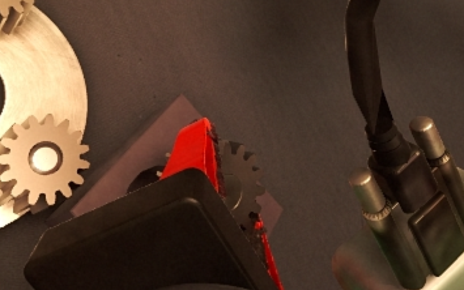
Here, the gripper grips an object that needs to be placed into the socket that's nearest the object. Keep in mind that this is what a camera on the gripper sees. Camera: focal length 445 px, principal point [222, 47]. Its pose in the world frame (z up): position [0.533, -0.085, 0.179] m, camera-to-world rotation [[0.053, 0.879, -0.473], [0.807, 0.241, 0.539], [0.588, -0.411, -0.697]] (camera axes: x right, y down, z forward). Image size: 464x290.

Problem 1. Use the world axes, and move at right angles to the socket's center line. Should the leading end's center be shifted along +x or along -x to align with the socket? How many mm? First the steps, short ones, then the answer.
Move toward the bottom of the picture ≈ 9.1 mm, along [0.95, 0.32, 0.00]
Move to the far side ≈ -2.2 mm, along [-0.32, 0.95, 0.00]
x: 9.1 × 0.95 + -2.2 × -0.32 = 9.3 mm
Answer: 9.3 mm +x
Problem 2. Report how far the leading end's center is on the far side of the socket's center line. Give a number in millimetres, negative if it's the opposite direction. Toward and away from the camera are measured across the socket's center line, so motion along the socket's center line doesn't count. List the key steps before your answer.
Leading end at [195, 181], socket at [165, 211]
Gap along the axis ≈ 29.2 mm
Pushed straight in, it lands at [164, 192]
Its miss has a component of 3.8 px to the far side
Scale that way ≈ 1.74 px/mm
Offset = 3.8 / 1.74 = 2.2 mm
Answer: 2.2
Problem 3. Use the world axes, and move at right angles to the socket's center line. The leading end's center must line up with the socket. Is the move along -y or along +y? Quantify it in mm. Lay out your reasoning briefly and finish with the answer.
Move toward the bottom of the picture ≈ 9.1 mm, along [0.95, 0.32, 0.00]
Move to the far side ≈ -2.2 mm, along [-0.32, 0.95, 0.00]
y: 9.1 × 0.32 + -2.2 × 0.95 = 0.8 mm
Answer: 0.8 mm +y
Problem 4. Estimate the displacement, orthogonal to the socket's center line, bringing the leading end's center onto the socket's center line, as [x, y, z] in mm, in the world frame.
[9.3, 0.8, 0.0]
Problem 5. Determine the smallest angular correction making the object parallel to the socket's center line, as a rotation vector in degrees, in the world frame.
[1, -22, 0]
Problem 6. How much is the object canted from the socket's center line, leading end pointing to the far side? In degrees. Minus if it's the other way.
7
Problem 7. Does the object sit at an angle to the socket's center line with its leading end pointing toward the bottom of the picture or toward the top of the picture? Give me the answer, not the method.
Up
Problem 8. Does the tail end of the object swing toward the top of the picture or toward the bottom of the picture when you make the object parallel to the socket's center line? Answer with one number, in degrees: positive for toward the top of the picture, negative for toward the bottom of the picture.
21
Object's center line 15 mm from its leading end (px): [213, 187]
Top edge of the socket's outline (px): [153, 166]
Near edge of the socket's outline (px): [123, 226]
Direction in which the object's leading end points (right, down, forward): [-0.58, 0.05, 0.82]
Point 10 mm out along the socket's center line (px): [175, 208]
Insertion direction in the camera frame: [-0.59, 0.41, 0.70]
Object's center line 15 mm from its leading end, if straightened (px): [214, 174]
